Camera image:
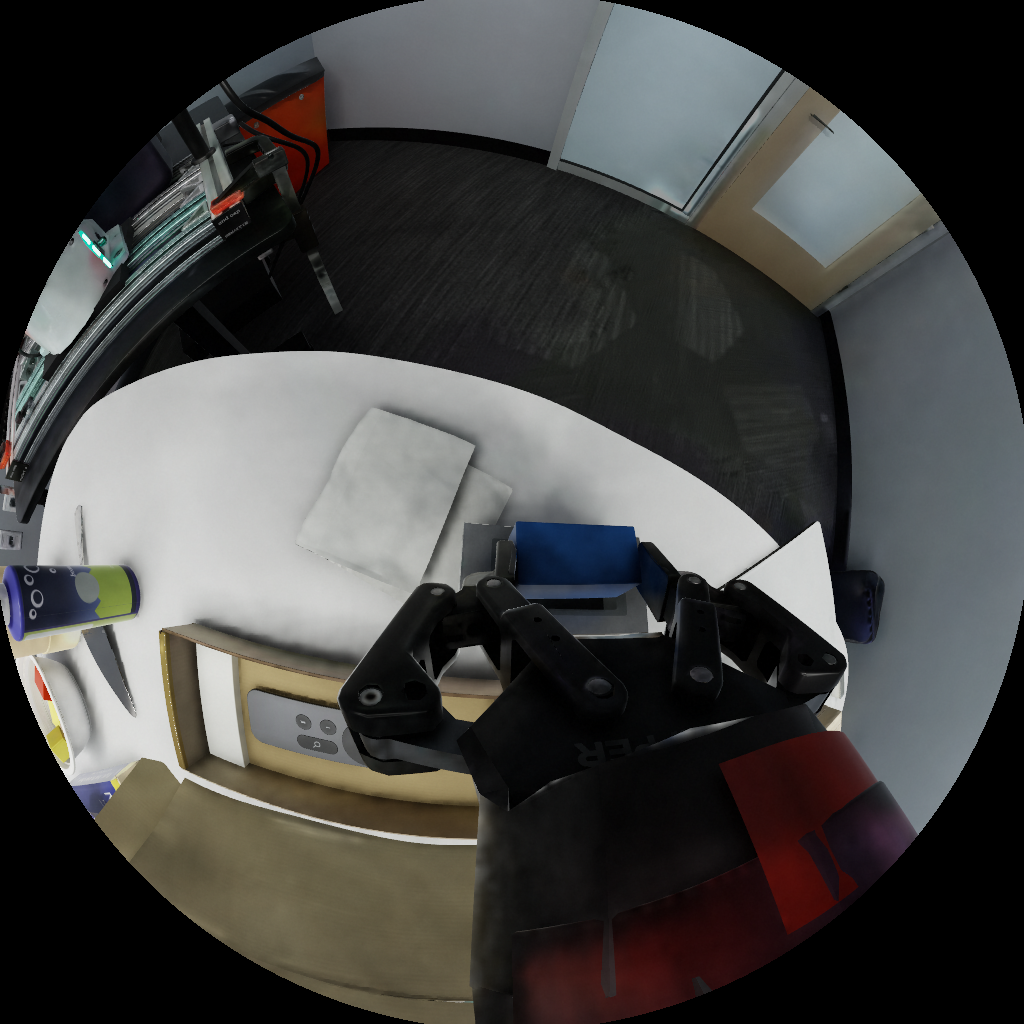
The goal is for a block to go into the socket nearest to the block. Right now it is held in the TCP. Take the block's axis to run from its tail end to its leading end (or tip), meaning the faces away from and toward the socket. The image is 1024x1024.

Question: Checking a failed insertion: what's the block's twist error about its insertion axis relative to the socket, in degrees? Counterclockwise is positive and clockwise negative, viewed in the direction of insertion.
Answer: 2.8°
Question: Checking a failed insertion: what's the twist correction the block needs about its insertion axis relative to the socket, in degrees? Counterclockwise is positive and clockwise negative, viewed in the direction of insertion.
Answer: -2.8°
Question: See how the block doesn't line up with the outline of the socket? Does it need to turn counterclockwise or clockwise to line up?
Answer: clockwise
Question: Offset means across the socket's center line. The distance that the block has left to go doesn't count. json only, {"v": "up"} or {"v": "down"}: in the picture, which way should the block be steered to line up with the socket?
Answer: {"v": "down"}
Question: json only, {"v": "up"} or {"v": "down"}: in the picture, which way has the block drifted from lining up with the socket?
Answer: {"v": "up"}
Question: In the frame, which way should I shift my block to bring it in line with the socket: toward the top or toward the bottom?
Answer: bottom
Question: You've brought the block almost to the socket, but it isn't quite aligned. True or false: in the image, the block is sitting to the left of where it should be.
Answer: True
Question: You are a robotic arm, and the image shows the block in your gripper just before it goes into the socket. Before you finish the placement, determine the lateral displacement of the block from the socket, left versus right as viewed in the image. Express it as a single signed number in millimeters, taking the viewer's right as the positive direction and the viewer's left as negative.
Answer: -1.7 mm
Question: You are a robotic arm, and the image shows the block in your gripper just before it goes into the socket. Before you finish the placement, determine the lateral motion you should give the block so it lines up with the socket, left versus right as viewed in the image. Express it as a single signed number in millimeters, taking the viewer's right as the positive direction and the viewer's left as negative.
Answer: +1.7 mm
